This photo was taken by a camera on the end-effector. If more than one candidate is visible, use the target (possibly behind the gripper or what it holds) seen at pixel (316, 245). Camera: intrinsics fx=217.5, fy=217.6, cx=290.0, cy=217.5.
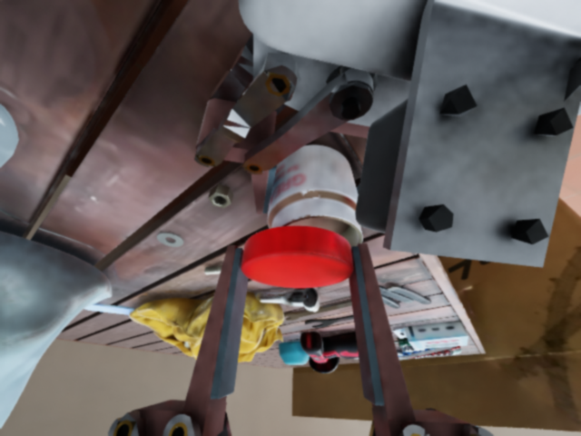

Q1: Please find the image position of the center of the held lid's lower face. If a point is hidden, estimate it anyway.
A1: x=297, y=251

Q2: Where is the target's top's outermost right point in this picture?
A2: x=362, y=243

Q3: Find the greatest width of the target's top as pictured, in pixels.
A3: 92 px

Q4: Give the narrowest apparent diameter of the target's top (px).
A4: 50 px

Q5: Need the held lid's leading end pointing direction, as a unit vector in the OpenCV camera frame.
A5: [0.02, -0.85, 0.53]

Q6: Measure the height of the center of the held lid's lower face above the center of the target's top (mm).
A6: 5.5 mm

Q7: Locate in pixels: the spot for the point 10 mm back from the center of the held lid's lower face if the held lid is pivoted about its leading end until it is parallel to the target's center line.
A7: x=297, y=268

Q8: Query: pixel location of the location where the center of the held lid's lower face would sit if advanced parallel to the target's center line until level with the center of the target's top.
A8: x=296, y=242

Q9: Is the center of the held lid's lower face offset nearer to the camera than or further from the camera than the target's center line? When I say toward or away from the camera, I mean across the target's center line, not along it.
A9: nearer

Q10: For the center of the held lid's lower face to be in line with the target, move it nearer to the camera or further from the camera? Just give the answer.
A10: further

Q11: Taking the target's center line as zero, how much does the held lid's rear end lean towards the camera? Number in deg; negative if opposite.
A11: -7
